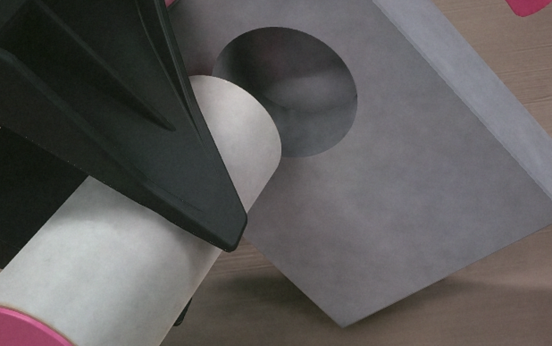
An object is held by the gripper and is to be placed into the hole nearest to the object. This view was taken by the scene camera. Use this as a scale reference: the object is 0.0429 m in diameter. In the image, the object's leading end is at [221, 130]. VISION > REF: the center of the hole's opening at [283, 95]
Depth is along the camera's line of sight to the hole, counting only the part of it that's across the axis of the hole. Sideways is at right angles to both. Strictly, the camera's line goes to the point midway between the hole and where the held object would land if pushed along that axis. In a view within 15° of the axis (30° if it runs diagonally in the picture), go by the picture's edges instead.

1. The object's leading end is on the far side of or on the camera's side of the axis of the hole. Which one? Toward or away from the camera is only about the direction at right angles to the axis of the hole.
far side
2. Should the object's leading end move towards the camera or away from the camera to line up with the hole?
towards
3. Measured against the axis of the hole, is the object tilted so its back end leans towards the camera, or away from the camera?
away
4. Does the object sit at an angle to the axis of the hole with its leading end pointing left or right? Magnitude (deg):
right, 7.0°
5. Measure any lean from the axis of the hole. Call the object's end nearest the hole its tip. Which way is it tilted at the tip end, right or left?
right
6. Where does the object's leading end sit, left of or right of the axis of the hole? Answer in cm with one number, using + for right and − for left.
-1.2
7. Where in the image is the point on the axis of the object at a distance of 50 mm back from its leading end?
[142, 231]
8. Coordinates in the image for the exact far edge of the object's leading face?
[203, 170]
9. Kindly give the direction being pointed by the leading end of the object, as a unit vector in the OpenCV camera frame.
[0.40, -0.60, 0.69]
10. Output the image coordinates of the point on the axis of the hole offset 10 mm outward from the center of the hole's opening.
[275, 111]
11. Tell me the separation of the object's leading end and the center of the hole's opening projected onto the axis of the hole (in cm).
0.9 cm
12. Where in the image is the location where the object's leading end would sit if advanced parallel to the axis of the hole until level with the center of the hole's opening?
[229, 116]
